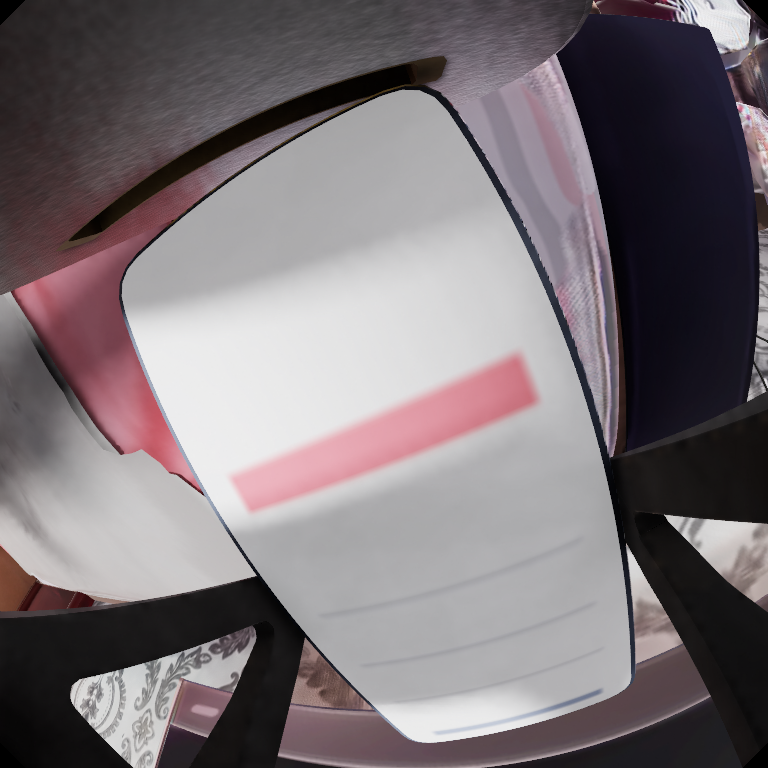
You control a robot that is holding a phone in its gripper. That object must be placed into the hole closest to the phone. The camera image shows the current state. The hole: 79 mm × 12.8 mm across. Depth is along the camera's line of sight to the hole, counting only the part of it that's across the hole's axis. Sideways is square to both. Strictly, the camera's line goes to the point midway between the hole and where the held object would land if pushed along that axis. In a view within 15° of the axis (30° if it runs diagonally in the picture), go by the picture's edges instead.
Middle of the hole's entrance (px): (209, 151)
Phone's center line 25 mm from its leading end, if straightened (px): (291, 292)
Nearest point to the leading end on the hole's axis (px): (221, 185)
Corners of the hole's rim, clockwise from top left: (64, 243), (418, 61), (415, 84), (101, 232)
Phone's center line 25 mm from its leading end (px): (298, 287)
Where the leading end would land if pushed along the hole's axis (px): (236, 140)
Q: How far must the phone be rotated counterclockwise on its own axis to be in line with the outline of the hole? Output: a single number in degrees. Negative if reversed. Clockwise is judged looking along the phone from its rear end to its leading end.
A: 1
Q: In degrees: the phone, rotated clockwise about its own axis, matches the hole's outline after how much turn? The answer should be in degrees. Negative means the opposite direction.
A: -1
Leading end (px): (247, 174)
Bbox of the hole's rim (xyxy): [64, 61, 418, 243]
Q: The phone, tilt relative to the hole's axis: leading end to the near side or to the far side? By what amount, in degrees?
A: 22° to the far side
